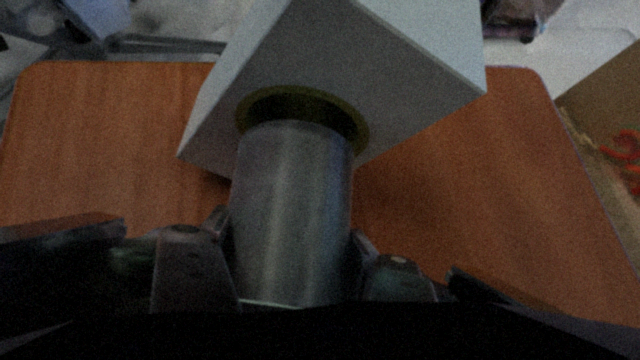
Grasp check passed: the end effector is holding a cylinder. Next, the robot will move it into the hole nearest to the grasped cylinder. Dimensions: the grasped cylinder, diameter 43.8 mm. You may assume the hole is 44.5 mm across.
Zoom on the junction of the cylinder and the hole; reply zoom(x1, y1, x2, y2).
zoom(150, 20, 490, 360)
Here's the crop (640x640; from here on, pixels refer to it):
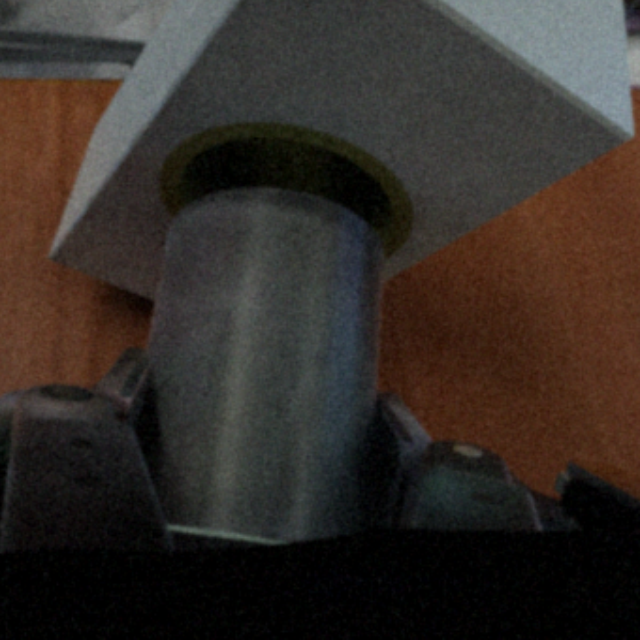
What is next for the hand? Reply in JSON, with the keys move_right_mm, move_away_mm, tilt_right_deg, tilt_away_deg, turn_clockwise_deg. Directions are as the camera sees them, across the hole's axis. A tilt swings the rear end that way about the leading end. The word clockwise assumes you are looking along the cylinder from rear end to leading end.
{"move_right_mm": 0.2, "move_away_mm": -2.5, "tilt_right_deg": -3, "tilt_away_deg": 0, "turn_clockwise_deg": 0}
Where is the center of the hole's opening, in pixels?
(285, 210)
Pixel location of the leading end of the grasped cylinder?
(276, 251)
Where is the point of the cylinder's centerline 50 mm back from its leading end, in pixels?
(246, 497)
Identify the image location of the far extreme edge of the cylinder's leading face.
(267, 300)
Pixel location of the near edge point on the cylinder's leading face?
(288, 188)
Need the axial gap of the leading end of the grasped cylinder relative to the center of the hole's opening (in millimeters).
8.6 mm
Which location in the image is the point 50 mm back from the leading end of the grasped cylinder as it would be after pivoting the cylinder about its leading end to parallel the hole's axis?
(229, 494)
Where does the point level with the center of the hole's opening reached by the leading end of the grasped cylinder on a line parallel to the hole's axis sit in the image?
(283, 217)
